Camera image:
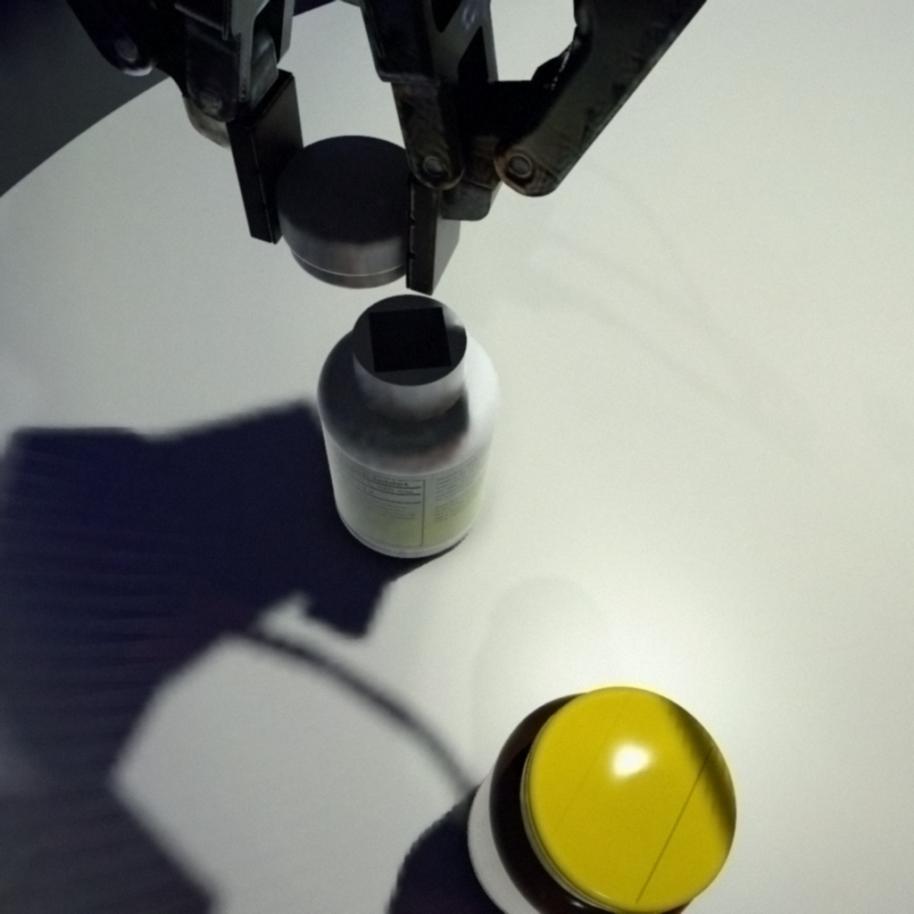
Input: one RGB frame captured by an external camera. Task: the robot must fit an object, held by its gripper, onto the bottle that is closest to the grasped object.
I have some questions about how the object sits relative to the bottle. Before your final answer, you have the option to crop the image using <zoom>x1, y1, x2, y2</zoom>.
<zoom>190, 120, 570, 500</zoom>
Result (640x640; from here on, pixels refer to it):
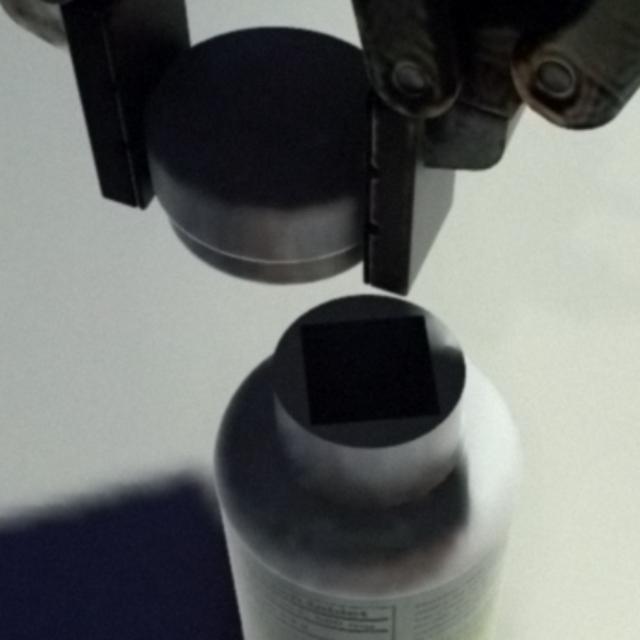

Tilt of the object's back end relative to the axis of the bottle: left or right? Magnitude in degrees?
1° right

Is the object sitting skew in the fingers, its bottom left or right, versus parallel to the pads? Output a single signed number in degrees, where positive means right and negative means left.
0

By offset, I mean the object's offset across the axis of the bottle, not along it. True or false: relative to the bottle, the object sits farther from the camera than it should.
True

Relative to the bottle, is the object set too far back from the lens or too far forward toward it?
Too far back from the lens, 19.4 mm.
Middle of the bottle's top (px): [369, 368]
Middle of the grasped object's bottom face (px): [281, 197]
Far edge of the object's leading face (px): [280, 117]
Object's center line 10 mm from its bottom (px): [279, 149]
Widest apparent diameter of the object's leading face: 231 px
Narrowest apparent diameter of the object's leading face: 167 px
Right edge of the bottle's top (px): [466, 365]
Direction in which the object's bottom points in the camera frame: [-0.07, 0.50, 0.86]
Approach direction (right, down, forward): [-0.05, 0.50, 0.87]
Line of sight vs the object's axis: 45°
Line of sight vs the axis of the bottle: 38°

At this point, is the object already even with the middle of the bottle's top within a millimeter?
No
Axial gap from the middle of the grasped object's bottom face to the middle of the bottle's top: 19.1 mm
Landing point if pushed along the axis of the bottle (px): [288, 280]
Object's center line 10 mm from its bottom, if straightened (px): [277, 149]
